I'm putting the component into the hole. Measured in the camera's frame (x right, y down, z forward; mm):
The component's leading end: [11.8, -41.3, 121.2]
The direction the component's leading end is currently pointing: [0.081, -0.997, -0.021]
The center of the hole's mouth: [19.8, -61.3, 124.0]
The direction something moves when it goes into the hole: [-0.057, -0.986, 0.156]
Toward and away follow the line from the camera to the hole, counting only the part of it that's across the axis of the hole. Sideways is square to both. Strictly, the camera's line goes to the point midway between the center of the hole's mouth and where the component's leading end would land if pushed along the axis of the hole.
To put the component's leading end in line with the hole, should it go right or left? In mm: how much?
Right, 9 mm

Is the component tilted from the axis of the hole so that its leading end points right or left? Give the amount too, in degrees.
Right, 10°

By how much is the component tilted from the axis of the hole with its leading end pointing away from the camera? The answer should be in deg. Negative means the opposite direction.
-9
